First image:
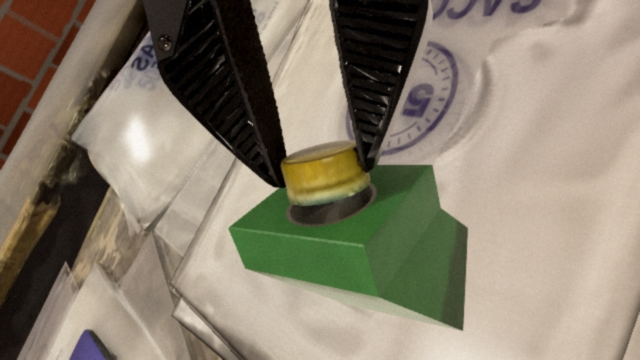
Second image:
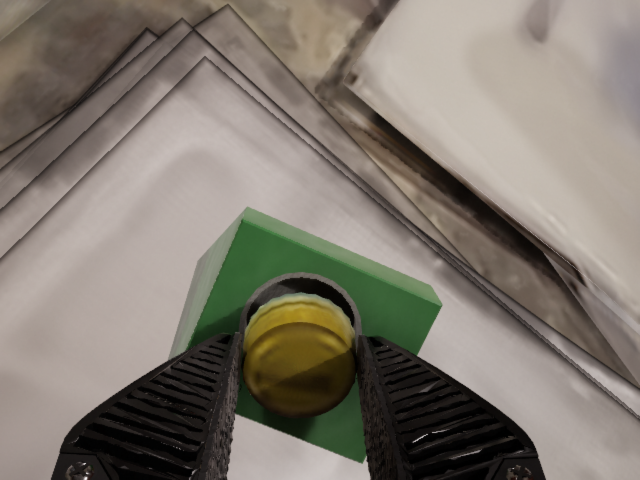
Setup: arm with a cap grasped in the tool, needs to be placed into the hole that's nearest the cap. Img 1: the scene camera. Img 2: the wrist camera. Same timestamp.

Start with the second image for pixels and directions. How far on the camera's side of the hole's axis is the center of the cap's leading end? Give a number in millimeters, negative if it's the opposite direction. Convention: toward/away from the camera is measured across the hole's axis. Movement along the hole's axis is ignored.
-1.7
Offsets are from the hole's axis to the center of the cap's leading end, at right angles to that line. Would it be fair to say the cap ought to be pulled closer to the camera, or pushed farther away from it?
pulled
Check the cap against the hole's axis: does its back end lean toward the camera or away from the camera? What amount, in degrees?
Away, 9°
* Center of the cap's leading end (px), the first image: (329, 189)
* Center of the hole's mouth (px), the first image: (330, 201)
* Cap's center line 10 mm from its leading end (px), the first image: (322, 161)
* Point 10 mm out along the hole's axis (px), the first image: (322, 174)
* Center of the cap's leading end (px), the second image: (299, 342)
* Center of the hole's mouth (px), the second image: (300, 331)
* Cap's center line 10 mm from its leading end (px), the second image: (299, 363)
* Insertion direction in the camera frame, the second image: [-0.02, -0.22, 0.97]
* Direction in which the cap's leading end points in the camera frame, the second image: [-0.02, -0.37, 0.93]
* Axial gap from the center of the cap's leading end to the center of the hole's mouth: 3.4 mm
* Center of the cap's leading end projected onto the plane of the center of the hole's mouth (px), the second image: (299, 337)
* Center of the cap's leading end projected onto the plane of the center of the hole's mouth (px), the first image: (332, 198)
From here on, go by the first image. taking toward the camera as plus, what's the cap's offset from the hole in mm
-1.6 mm
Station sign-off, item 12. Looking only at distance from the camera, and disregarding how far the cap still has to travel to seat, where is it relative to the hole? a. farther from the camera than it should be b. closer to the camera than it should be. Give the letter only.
a
